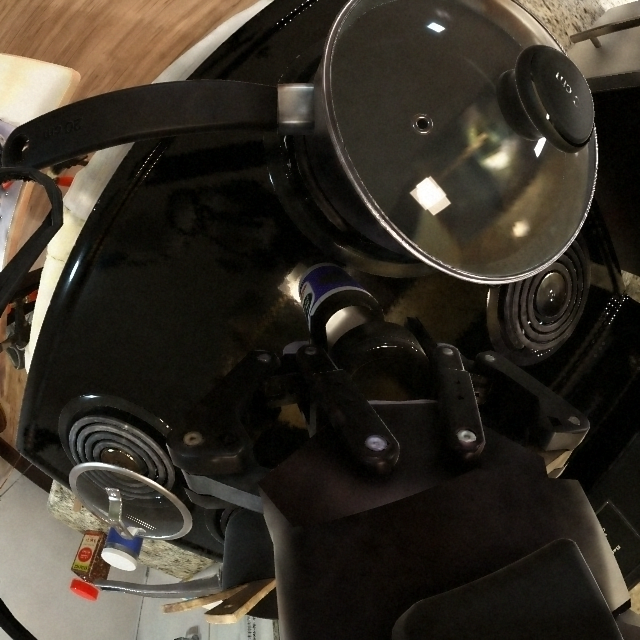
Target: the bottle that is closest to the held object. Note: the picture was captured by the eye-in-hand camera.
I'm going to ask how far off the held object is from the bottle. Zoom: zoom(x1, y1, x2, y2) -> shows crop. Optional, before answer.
zoom(290, 260, 440, 410)
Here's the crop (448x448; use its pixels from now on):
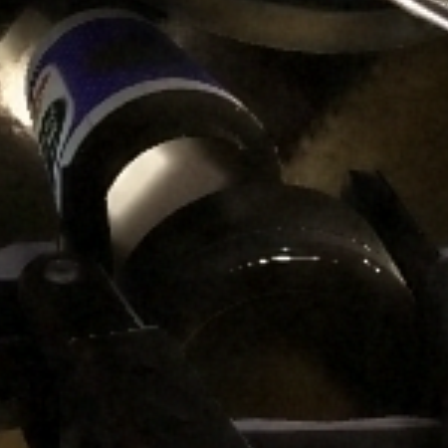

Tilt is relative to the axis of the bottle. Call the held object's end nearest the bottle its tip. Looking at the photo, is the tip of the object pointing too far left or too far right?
It's pointing too far right.

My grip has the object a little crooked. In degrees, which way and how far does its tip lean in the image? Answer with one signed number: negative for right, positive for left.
-6°

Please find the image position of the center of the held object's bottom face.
[252, 309]

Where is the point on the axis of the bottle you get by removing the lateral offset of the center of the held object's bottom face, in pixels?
[242, 310]

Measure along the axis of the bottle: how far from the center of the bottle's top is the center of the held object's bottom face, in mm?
34 mm

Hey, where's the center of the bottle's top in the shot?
[189, 223]

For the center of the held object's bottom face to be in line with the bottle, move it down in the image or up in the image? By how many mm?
0 mm

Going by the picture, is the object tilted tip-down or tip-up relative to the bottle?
tip-up

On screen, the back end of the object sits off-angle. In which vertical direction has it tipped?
Down

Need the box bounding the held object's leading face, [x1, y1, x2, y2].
[108, 180, 389, 418]

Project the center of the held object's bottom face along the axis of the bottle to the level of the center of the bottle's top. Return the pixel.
[198, 222]

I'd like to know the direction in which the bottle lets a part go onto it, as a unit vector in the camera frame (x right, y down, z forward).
[-0.14, -0.35, 0.93]
